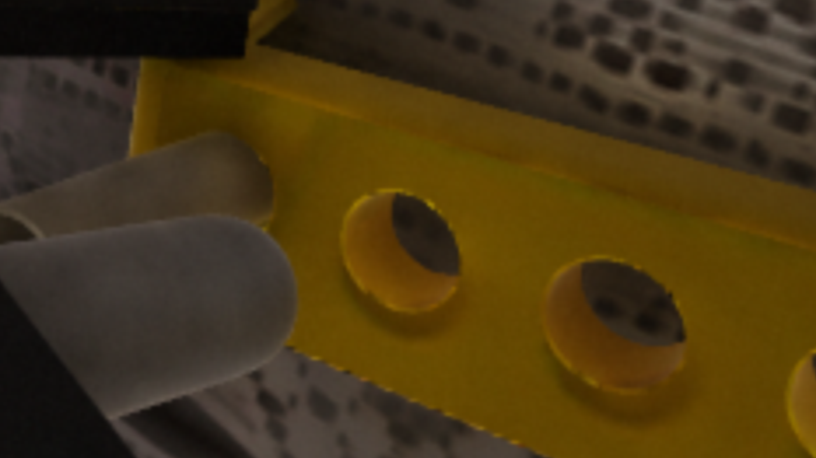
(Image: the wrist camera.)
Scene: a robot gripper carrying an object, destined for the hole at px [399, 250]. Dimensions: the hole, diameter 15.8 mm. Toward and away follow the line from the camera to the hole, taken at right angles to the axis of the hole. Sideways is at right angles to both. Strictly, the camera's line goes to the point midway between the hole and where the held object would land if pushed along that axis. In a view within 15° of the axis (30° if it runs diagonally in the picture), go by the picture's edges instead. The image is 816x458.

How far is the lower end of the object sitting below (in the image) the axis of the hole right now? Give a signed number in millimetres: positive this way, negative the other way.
-5.3
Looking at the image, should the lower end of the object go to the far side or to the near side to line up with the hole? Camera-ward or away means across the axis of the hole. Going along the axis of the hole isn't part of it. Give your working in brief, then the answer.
Leading end at (251, 286), hole at (399, 250)
Gap along the axis ≈ 51.9 mm
Pushed straight in, it lands at (428, 184)
Its miss has a component of 61.6 px to the near side
Scale that way ≈ 6.69 px/mm
Offset = 61.6 / 6.69 = 9.2 mm
Answer: far side
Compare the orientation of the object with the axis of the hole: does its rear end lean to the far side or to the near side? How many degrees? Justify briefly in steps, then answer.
Leading end at (251, 286)
20 mm back along its center line: (126, 315)
If it were straight, that would be at (151, 343)
The difference has a component of 9.2 px to the far side
At about 8.59 px/mm, that's 9.2 / 8.59 = 1.1 mm
Its rear end leans asin(1.1 / 20) = 3° that way, so its leading end points to the near side
Answer: far side, 3 degrees
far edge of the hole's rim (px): (355, 277)
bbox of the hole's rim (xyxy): [344, 192, 458, 309]
